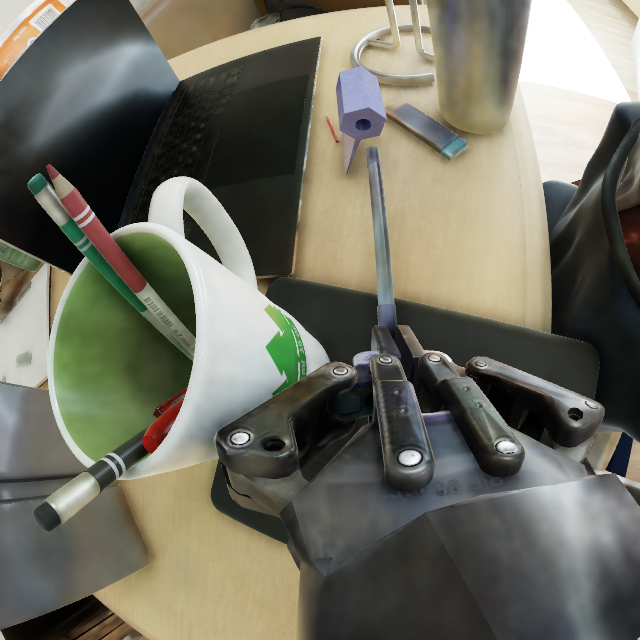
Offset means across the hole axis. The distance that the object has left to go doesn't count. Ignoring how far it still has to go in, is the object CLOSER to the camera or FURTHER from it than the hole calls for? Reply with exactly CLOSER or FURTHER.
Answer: FURTHER
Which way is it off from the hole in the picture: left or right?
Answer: Right
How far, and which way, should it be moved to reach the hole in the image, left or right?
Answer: 3.7 mm left
